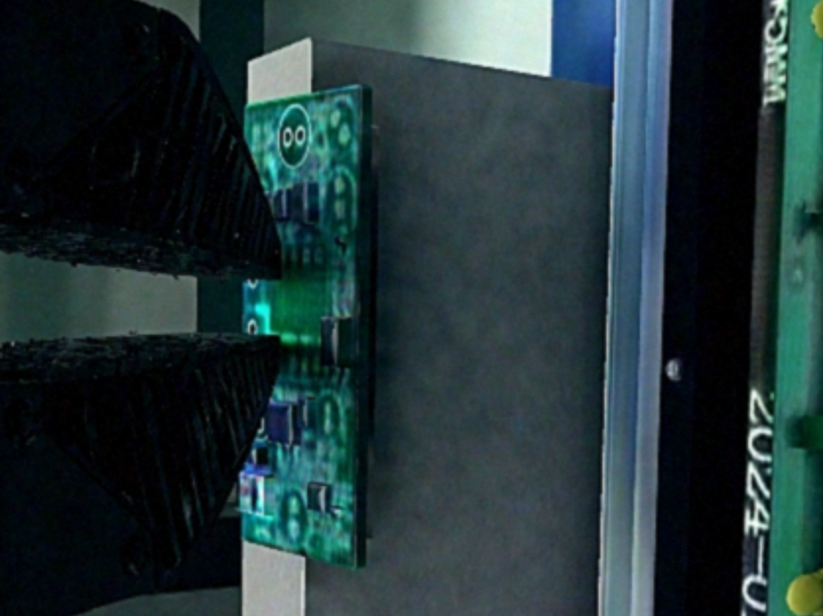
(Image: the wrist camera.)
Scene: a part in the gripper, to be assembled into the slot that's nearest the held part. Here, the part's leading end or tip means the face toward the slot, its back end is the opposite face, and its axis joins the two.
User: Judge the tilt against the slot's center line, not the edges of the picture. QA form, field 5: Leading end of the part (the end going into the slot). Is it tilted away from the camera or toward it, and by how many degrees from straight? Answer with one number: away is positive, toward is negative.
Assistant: -9.8°
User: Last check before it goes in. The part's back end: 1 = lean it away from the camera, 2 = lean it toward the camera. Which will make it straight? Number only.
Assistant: 2
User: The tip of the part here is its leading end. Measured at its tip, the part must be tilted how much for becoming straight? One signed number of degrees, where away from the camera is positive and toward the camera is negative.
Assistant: +9.8°
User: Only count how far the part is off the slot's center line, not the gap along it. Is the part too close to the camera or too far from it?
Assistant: Too close
